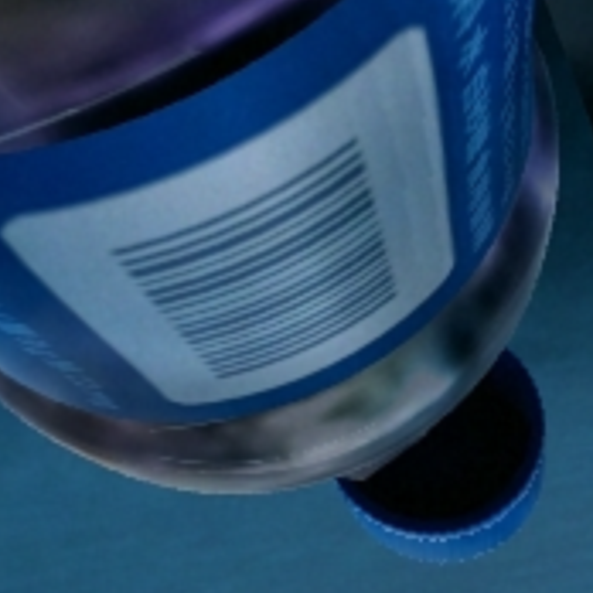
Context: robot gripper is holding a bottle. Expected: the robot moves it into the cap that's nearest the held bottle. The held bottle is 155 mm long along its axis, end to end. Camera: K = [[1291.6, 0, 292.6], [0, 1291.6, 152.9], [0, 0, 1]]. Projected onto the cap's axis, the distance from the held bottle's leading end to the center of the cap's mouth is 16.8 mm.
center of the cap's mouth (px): (431, 422)
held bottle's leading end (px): (342, 383)
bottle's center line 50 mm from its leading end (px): (253, 202)
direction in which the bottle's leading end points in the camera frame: [0.20, 0.50, 0.84]
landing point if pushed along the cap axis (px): (360, 428)
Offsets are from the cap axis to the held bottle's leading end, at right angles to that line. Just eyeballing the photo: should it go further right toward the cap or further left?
It should go further right.
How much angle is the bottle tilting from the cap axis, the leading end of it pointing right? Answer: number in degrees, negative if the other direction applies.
1
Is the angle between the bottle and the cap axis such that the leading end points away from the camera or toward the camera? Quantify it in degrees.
away, 1°
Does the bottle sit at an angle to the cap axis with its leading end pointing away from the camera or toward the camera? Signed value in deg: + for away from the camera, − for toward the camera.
1
